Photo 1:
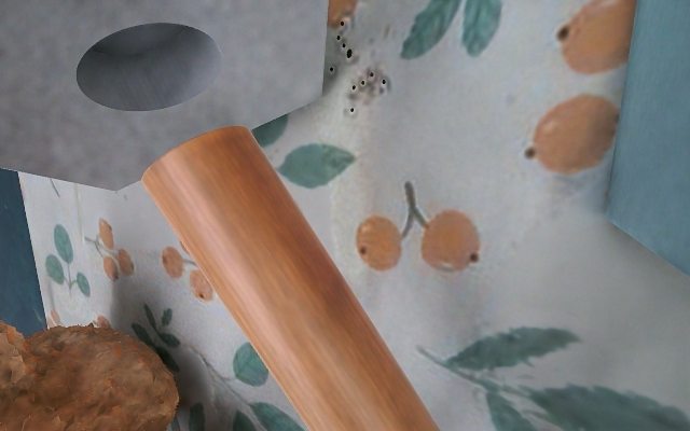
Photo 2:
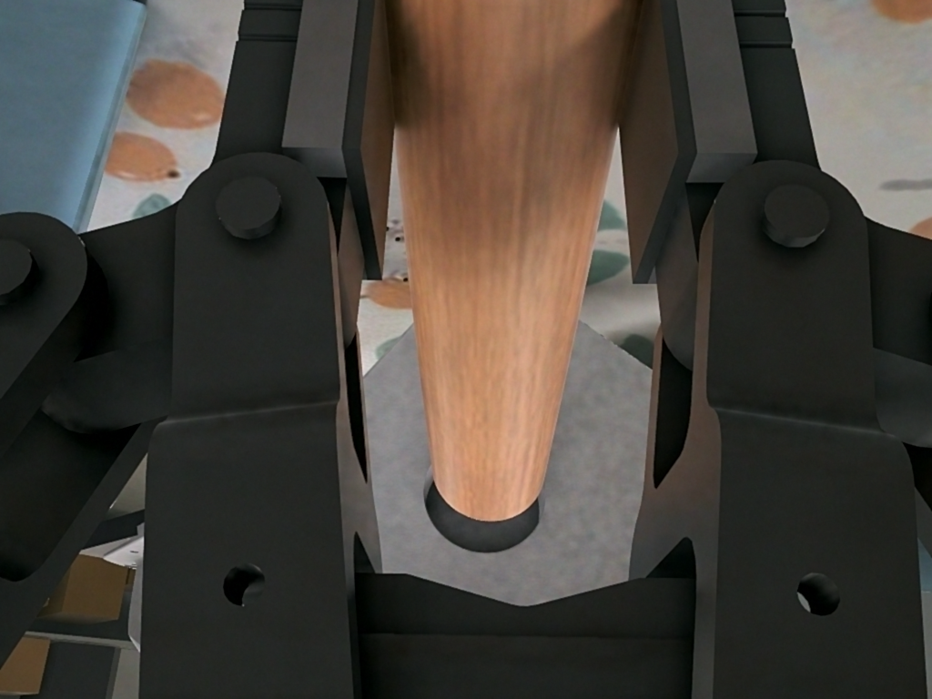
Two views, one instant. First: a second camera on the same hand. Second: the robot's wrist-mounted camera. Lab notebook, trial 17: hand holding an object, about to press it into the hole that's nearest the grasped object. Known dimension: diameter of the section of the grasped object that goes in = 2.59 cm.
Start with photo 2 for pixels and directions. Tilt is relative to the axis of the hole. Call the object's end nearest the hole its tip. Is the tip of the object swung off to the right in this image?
Yes.
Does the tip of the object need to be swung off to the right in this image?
No.
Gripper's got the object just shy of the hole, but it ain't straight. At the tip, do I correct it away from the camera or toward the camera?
Away
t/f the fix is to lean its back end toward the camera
true
